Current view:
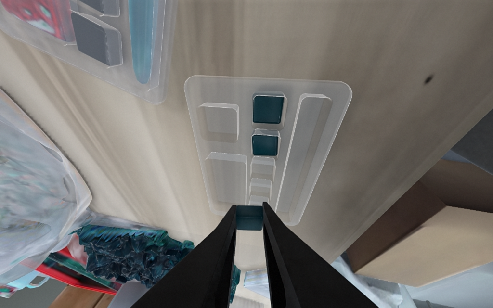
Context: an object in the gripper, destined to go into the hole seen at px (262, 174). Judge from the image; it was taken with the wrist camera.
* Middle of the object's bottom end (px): [249, 212]
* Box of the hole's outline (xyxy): [249, 163, 276, 185]
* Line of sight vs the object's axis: 58°
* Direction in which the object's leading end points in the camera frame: [0.03, -0.60, 0.80]
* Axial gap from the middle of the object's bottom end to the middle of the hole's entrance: 30.2 mm
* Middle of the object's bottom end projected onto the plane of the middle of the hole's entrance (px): [253, 183]
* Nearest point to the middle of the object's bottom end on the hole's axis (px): [259, 203]

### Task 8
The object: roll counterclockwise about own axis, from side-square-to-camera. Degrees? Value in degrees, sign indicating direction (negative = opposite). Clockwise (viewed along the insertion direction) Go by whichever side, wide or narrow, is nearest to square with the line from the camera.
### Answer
0

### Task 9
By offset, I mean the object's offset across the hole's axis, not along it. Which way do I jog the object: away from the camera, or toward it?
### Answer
toward

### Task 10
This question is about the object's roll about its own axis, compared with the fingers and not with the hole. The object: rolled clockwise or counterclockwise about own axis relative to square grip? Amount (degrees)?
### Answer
1° clockwise

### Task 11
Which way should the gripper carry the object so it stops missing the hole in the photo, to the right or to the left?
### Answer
It should carry it to the right.

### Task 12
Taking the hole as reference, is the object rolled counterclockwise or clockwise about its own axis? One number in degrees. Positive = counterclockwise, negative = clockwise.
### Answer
1

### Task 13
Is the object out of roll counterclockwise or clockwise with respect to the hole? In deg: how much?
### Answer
1° counterclockwise

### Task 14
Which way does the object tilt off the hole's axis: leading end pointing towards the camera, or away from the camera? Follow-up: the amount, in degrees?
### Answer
1° towards
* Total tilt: 7°
